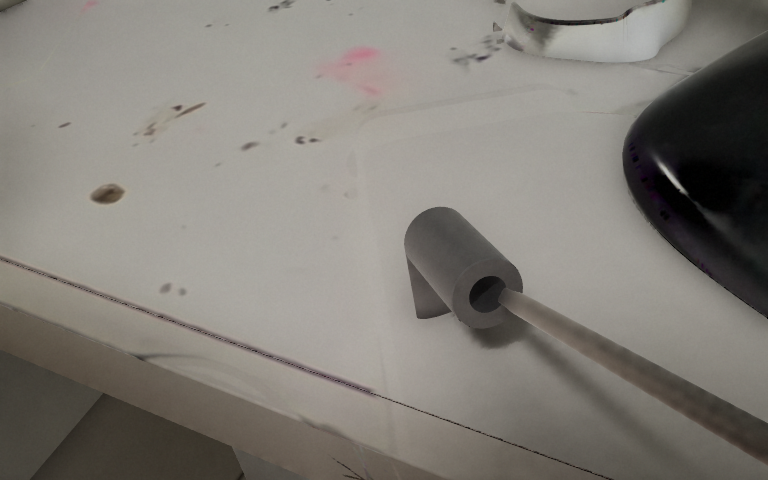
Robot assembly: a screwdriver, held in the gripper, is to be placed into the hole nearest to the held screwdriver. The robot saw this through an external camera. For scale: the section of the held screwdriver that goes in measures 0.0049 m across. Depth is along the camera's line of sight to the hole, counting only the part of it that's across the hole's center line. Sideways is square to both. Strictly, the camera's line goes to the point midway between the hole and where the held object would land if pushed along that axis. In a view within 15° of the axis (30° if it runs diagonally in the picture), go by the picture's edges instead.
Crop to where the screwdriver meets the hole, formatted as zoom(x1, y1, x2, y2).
zoom(410, 210, 590, 390)
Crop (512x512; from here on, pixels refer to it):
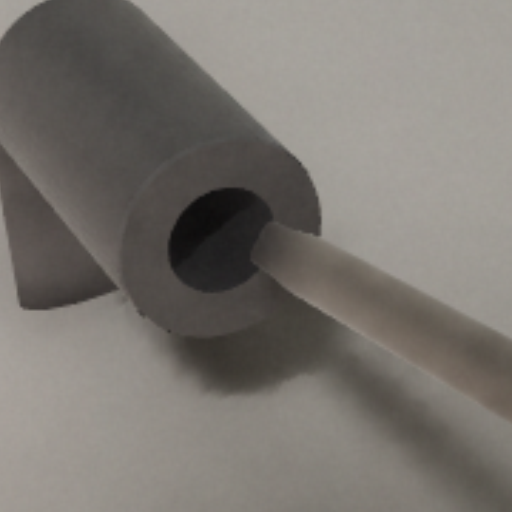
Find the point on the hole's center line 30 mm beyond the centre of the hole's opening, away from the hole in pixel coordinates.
(381, 412)
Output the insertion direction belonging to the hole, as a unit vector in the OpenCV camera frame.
[-0.30, -0.37, 0.88]
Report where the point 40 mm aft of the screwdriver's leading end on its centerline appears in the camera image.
(464, 353)
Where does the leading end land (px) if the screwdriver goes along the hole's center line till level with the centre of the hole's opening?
(232, 210)
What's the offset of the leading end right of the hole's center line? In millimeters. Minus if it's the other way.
2.4
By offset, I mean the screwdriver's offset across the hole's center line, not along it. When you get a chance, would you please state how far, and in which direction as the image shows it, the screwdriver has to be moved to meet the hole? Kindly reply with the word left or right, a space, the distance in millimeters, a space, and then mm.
left 2.4 mm
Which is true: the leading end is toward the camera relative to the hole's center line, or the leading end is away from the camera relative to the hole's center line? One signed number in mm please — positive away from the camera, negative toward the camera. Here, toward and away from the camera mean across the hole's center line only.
-1.5
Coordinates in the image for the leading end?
(260, 239)
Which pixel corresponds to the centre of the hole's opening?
(221, 240)
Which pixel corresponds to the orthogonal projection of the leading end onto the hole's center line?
(249, 269)
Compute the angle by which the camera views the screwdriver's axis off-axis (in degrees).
23 degrees
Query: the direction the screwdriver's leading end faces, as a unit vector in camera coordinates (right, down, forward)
[-0.23, -0.14, 0.96]
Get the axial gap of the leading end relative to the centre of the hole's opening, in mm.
5.7 mm
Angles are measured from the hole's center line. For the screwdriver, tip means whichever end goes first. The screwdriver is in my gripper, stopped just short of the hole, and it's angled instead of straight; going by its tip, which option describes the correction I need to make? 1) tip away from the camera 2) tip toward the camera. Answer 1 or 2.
2
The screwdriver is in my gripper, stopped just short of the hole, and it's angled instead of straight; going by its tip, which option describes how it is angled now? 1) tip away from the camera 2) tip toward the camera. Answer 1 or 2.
1
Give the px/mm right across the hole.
12.0
